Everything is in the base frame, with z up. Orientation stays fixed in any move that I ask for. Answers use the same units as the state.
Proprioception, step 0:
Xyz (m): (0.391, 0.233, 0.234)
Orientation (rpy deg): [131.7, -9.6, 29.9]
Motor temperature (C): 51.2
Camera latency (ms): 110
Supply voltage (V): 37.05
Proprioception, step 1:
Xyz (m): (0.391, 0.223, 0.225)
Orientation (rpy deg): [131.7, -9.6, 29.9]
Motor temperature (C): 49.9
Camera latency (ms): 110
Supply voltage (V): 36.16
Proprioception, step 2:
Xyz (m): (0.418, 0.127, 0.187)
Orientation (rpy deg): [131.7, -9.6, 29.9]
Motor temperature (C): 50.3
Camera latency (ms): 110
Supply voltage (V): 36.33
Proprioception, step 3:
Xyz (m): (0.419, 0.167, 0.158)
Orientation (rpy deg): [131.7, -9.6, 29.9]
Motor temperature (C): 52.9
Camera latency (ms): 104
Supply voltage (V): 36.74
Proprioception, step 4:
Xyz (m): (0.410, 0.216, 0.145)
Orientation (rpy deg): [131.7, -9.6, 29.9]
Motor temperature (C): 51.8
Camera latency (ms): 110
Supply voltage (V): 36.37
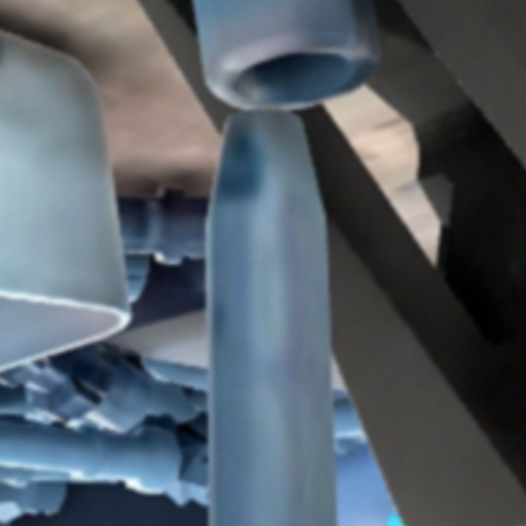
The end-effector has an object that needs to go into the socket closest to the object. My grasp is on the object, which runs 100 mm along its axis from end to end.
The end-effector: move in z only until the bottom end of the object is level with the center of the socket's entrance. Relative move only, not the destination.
(0.000, 0.000, -0.002)

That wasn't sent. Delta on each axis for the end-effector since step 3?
(-0.009, 0.049, -0.013)
